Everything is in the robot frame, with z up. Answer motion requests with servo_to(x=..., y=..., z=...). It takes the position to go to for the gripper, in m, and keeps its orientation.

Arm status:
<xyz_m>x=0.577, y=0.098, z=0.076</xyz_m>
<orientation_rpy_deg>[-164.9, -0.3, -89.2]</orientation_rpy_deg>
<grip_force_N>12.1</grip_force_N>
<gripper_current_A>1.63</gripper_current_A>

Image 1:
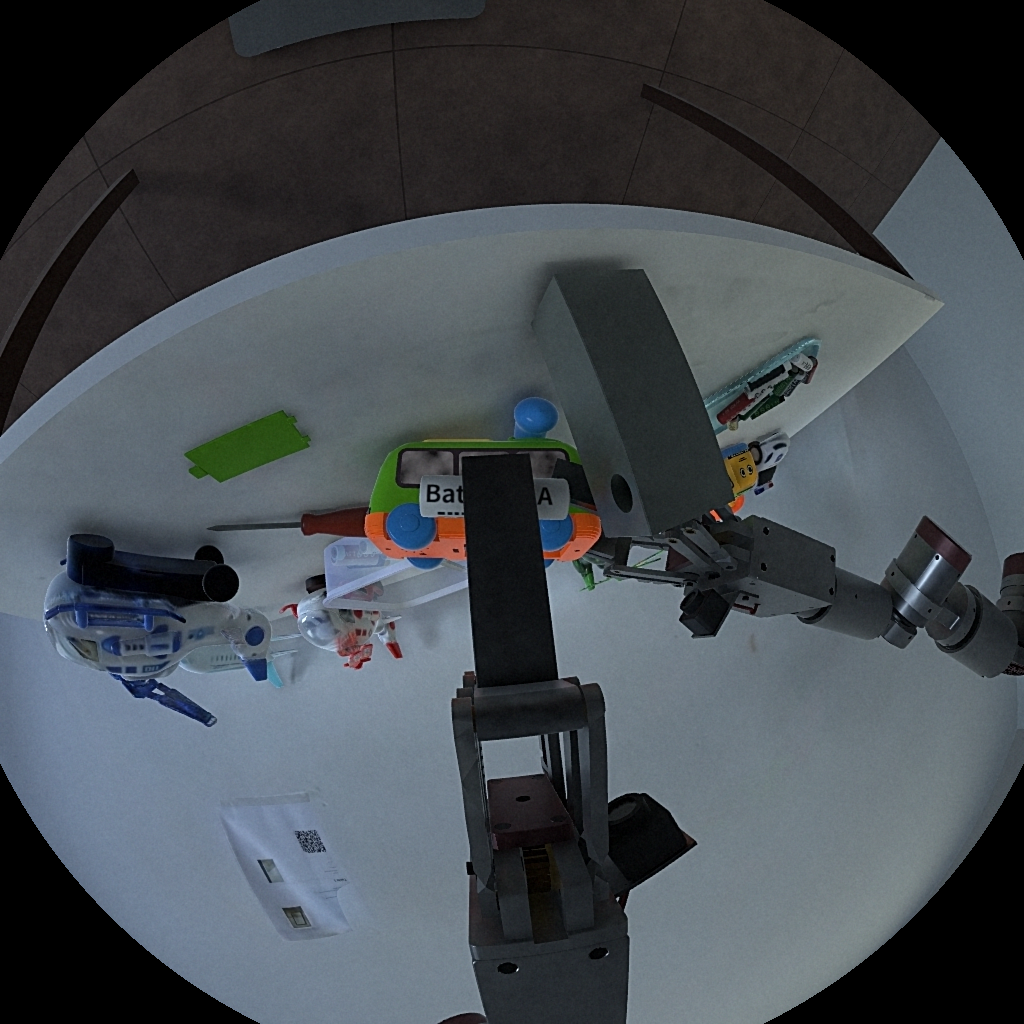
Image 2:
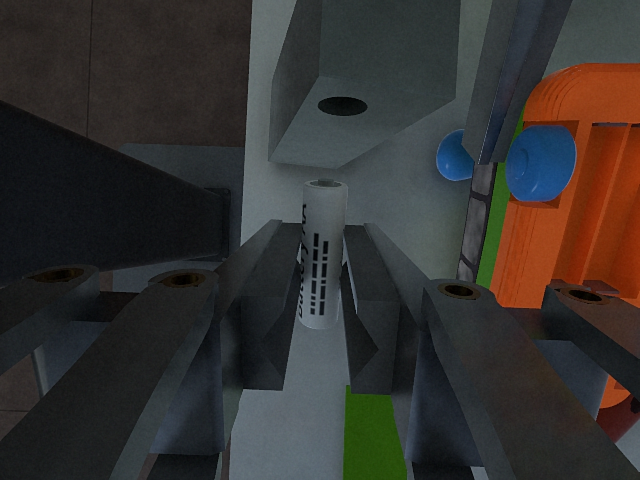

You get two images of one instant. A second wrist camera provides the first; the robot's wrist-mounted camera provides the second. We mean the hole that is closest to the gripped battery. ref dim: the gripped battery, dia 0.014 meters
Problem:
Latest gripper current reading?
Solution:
1.63 A
